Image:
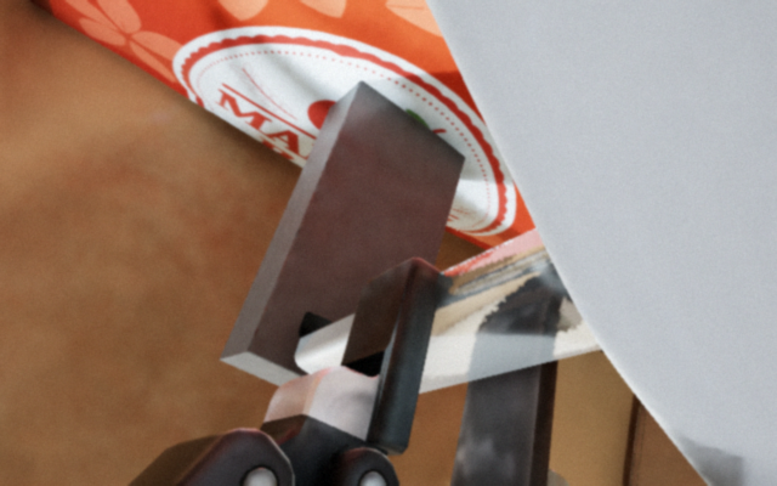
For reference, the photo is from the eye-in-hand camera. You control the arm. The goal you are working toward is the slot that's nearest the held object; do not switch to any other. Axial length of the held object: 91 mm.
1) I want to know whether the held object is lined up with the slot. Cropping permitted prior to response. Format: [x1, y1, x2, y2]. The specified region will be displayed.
[110, 16, 580, 486]
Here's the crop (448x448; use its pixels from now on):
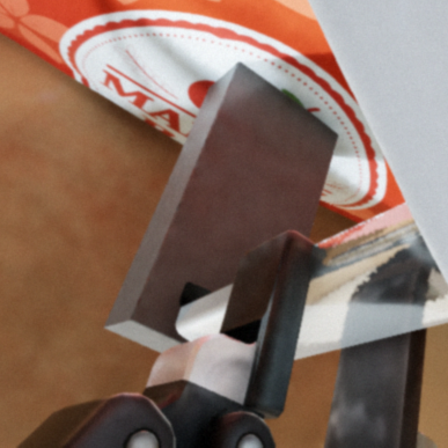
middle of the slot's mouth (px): (222, 314)
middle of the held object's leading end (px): (221, 339)
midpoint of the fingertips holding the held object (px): (332, 283)
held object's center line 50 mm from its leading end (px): (337, 300)
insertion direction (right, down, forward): [-0.55, 0.25, 0.80]
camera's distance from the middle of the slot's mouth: 18.7 cm
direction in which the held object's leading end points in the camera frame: [-0.58, 0.34, 0.74]
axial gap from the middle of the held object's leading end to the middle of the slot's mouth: 14 mm
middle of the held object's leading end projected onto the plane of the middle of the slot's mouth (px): (198, 343)
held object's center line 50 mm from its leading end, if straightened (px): (330, 323)
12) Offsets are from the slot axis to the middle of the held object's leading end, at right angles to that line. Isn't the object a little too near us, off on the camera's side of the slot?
Yes
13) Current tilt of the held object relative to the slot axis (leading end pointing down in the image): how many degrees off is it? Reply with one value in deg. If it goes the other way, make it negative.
+5
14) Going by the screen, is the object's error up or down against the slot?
The error is down on the screen.
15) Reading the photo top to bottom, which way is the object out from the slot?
Toward the bottom
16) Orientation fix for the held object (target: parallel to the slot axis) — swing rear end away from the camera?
no
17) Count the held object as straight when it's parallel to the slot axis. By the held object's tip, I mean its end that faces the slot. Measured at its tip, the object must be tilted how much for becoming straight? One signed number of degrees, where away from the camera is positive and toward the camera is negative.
+4°
